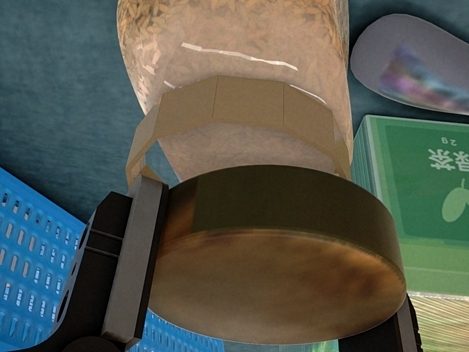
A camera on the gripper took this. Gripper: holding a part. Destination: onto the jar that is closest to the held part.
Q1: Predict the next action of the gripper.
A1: Move the part 8.8 mm left and 8.9 mm toward the camera. Then guide it straight on.
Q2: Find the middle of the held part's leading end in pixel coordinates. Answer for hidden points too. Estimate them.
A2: (267, 239)
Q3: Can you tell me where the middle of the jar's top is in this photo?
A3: (236, 197)
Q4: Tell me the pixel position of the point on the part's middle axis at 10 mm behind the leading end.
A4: (267, 274)
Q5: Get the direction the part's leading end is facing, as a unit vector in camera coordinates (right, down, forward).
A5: [0.06, -0.79, 0.62]
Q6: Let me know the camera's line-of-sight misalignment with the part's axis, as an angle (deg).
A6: 60
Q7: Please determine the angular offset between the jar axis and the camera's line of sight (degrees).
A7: 55
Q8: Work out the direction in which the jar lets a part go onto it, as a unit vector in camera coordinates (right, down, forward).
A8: [0.07, -0.79, 0.61]
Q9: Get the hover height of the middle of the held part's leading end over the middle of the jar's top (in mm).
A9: 7.0
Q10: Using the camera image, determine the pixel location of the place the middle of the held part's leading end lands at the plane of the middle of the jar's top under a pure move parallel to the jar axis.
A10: (268, 218)
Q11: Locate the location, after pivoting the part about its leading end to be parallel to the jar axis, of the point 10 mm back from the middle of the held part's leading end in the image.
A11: (266, 274)
